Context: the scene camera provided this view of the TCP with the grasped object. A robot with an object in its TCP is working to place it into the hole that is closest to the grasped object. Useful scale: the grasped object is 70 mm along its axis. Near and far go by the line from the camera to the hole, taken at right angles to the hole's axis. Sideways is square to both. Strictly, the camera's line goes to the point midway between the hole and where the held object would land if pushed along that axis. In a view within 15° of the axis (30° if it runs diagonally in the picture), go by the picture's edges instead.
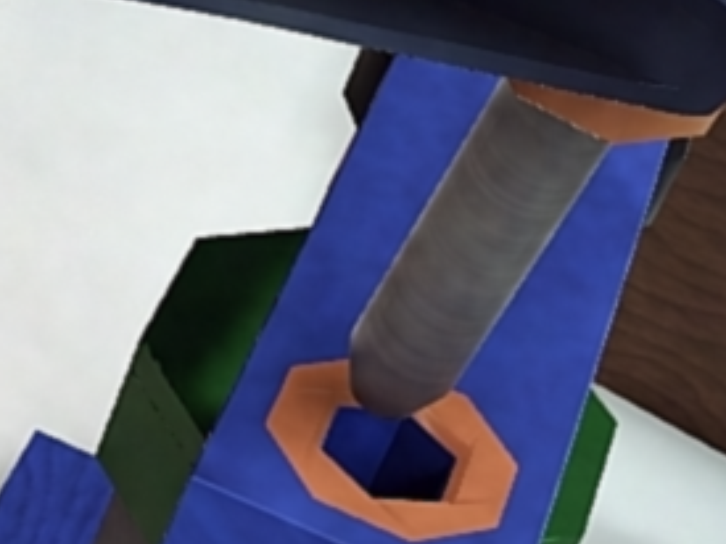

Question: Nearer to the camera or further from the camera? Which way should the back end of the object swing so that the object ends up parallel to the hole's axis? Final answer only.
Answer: Further
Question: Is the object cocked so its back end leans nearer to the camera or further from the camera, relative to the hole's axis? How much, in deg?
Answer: 8° nearer
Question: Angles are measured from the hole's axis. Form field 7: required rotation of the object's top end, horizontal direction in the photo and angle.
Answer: Left, 5°
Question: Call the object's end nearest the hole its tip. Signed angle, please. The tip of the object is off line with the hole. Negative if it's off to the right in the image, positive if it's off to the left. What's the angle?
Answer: 5°
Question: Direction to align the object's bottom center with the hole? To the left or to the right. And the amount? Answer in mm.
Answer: 2.8 mm right
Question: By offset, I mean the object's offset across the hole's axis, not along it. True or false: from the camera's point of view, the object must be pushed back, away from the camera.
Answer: False
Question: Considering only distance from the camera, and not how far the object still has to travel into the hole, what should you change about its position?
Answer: Move it closer to the camera
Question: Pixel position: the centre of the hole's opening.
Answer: [392, 445]
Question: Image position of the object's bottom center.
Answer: [382, 391]
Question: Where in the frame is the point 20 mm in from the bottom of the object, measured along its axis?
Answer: [471, 249]
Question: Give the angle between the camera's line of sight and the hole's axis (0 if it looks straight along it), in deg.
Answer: 51
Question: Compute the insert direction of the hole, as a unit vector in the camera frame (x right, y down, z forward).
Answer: [-0.24, 0.73, 0.64]
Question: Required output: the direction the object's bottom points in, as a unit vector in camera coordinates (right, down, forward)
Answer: [-0.26, 0.60, 0.75]
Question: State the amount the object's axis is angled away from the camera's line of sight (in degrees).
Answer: 44
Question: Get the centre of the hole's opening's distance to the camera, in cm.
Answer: 25.4 cm
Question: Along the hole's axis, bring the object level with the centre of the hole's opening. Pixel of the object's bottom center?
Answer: [368, 422]
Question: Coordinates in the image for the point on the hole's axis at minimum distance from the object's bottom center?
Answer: [407, 415]
